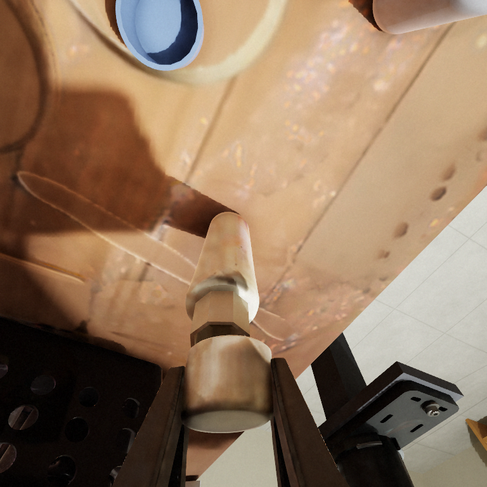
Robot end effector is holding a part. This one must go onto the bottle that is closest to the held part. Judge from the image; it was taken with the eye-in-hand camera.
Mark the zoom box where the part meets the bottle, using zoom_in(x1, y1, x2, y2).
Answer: zoom_in(110, 270, 320, 480)
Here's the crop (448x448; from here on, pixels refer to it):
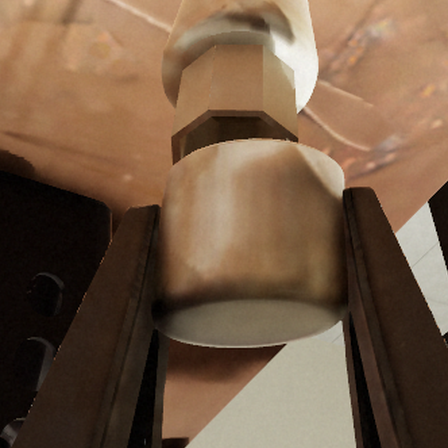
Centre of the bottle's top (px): (234, 155)
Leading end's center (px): (255, 176)
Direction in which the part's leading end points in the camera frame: [-0.01, -0.71, 0.71]
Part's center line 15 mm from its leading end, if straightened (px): (253, 269)
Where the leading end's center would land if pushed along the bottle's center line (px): (255, 144)

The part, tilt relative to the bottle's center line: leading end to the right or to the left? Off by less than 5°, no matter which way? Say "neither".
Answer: neither

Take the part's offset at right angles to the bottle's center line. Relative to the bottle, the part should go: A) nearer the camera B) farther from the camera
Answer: B

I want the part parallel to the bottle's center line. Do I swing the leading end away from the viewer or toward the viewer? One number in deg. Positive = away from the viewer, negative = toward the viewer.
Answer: +16

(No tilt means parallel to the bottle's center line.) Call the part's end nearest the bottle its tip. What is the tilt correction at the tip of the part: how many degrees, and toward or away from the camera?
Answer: 16° away from the camera
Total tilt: 16°
